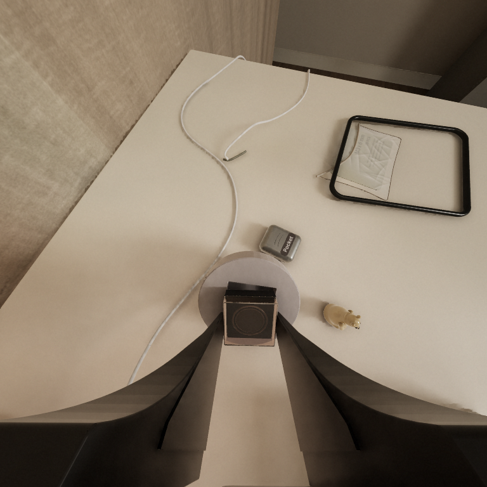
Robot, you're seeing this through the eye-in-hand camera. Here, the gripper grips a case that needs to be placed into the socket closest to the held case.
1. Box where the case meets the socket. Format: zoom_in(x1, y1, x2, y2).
zoom_in(190, 240, 290, 340)
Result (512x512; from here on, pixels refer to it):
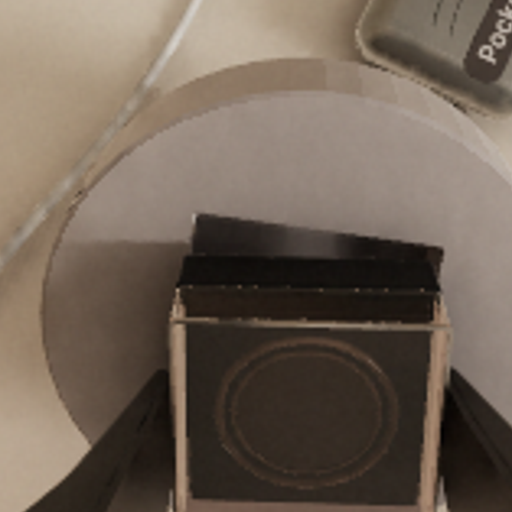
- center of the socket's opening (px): (301, 336)
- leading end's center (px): (305, 359)
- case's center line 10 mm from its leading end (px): (306, 401)
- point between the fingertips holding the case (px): (301, 384)
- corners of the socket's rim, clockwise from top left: (194, 212), (447, 247), (399, 450), (165, 418)
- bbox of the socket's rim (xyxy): [165, 212, 447, 450]
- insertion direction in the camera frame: [0.02, -0.27, 0.96]
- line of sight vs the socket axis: 37 degrees
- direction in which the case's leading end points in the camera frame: [0.02, -0.28, 0.96]
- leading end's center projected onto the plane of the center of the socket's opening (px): (304, 346)
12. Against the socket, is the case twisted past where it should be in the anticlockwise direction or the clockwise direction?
anticlockwise
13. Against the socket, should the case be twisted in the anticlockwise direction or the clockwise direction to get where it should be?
clockwise
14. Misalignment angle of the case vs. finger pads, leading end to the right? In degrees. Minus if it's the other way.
1
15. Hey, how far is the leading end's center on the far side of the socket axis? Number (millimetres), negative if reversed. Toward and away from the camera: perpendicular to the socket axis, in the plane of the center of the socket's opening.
2
